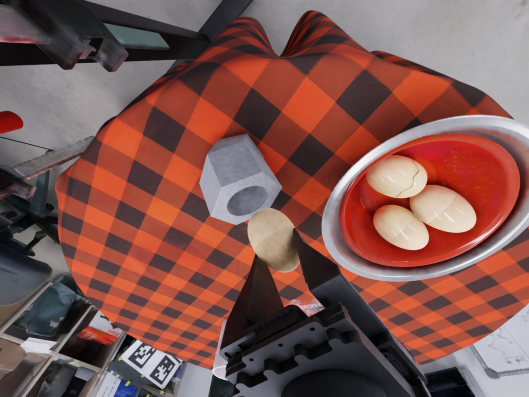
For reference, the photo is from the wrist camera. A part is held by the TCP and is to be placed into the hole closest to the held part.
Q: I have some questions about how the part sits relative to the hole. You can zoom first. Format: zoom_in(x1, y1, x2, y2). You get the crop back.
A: zoom_in(160, 170, 320, 330)
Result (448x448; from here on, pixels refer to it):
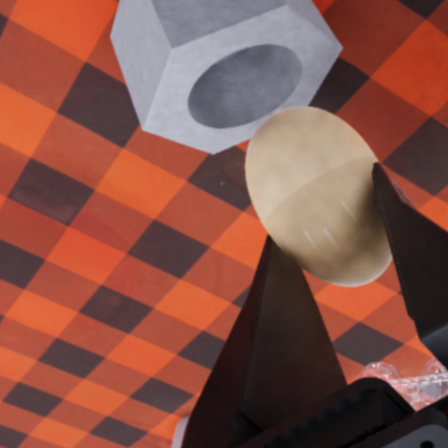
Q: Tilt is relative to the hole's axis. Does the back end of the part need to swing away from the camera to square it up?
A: No
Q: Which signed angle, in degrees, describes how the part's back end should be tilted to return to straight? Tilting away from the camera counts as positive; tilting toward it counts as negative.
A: -14°
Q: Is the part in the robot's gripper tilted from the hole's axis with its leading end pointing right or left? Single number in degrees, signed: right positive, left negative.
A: -5
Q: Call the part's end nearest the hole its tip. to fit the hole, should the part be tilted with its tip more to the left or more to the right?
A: right
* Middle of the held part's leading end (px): (273,116)
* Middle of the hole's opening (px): (246,88)
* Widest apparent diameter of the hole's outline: 123 px
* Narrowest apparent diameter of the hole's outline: 71 px
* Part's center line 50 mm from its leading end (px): (349,238)
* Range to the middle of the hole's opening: 22.2 cm
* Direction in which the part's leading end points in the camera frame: [-0.51, -0.79, 0.34]
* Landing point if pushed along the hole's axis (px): (256,84)
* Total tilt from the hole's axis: 14°
